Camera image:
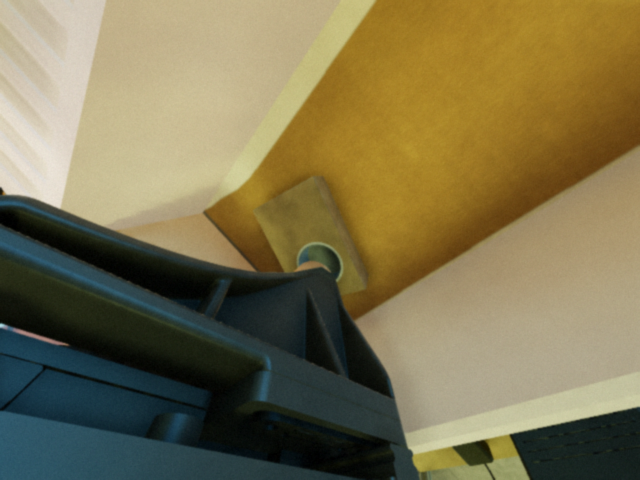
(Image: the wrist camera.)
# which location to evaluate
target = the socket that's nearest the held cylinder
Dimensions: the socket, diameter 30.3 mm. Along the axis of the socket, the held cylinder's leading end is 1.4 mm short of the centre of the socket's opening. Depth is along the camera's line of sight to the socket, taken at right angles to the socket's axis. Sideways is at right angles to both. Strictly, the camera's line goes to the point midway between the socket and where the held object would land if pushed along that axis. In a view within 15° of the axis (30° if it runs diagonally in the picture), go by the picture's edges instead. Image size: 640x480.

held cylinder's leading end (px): x=314, y=280
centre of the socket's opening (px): x=319, y=265
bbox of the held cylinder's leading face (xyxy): [295, 261, 334, 298]
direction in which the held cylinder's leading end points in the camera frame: [0.31, -0.27, 0.91]
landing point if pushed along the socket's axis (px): x=315, y=279
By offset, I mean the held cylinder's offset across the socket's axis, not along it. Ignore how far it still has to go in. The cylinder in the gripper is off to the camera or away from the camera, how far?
Away from the camera, 11.0 mm.
